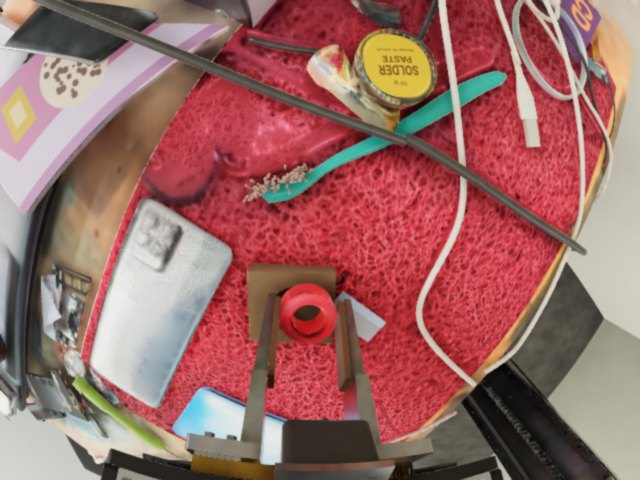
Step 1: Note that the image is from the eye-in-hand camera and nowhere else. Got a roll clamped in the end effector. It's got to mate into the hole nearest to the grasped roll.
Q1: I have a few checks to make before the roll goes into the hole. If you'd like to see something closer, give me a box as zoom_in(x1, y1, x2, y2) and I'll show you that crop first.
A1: zoom_in(260, 250, 370, 360)
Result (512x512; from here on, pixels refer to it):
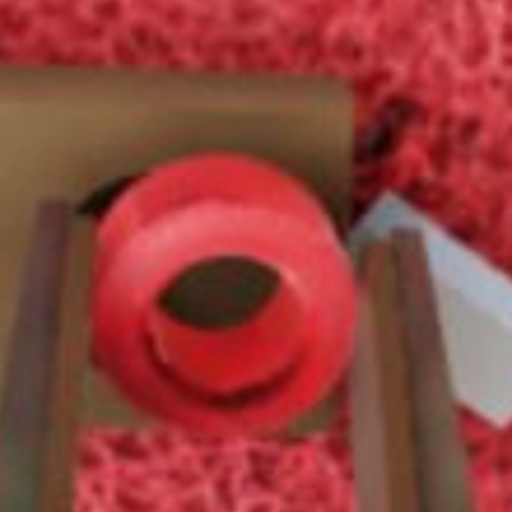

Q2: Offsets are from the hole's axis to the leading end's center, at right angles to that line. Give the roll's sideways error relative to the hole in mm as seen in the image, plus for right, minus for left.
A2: +6 mm

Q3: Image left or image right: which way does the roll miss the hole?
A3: Image right

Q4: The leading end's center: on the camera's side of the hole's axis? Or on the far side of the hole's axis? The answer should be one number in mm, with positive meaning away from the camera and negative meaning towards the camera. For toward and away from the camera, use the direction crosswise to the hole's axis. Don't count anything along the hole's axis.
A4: -5
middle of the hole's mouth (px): [168, 285]
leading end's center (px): [214, 270]
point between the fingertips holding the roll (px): [224, 266]
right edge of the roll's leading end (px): [337, 266]
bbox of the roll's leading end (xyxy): [88, 153, 338, 379]
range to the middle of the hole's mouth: 17.6 cm
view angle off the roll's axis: 25 deg
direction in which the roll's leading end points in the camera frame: [-0.14, -0.20, 0.97]
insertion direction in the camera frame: [-0.06, -0.21, 0.98]
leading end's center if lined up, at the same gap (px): [168, 303]
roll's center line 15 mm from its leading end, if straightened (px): [215, 326]
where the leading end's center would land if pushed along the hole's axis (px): [213, 253]
